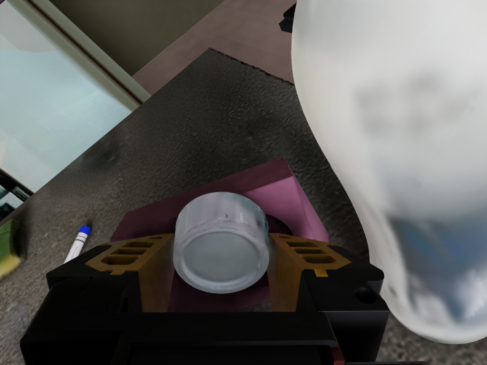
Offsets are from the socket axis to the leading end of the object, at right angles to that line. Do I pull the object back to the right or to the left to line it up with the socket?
right

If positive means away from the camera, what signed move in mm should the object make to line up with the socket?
+19.5 mm

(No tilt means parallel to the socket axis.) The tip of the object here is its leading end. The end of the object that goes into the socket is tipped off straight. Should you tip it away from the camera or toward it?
away

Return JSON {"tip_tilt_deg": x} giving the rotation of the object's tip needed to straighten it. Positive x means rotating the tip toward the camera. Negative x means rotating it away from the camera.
{"tip_tilt_deg": -9}

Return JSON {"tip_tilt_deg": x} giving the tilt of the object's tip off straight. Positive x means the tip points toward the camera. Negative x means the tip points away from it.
{"tip_tilt_deg": 9}
